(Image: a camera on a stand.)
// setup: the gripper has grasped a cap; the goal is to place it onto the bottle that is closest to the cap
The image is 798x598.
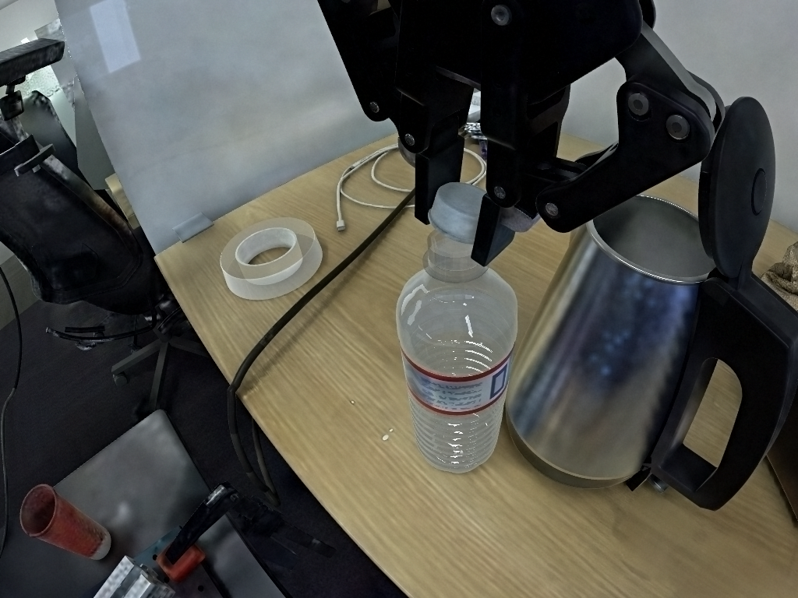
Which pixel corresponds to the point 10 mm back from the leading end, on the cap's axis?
(468, 202)
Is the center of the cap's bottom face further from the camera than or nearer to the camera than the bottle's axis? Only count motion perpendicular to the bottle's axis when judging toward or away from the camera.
Nearer
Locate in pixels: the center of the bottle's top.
(455, 239)
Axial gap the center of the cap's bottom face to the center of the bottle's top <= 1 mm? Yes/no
No
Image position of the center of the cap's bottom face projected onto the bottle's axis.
(455, 219)
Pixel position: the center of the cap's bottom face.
(461, 222)
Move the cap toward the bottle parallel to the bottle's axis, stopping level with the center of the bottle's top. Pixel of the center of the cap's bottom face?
(462, 242)
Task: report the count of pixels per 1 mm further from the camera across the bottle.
1.3
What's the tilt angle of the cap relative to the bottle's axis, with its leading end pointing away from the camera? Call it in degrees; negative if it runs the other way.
1
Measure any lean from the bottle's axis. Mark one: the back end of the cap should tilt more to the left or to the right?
left
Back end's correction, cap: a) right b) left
b
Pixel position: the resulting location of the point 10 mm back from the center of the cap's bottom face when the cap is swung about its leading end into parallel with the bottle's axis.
(461, 201)
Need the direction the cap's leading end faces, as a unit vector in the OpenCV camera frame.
[-0.18, 0.68, 0.71]
